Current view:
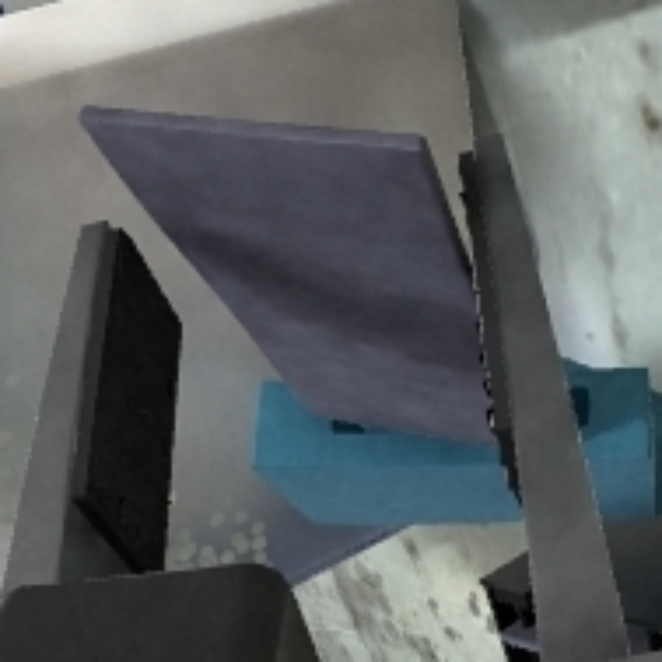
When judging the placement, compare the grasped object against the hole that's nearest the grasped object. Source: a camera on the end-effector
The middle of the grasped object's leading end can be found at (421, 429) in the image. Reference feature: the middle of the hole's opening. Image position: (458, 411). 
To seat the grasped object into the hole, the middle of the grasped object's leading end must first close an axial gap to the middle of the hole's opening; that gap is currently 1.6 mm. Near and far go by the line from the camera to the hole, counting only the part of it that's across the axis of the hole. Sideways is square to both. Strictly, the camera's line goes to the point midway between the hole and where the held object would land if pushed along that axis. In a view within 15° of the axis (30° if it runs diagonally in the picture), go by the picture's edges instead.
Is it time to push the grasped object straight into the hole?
Not yet. Roll the grasped object 11 degrees counterclockwise, as seen from its back end. Shift the grasped object 8 mm right. Then push it straight in.

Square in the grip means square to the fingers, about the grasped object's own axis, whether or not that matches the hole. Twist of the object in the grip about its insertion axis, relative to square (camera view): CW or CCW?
CW

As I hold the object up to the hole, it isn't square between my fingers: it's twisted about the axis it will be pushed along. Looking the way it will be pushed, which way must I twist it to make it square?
Counterclockwise
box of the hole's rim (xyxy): [330, 386, 590, 433]
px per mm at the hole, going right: 5.0
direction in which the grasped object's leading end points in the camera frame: [0.26, 0.52, 0.81]
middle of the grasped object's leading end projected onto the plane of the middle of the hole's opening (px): (423, 432)
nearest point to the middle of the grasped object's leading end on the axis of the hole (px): (457, 408)
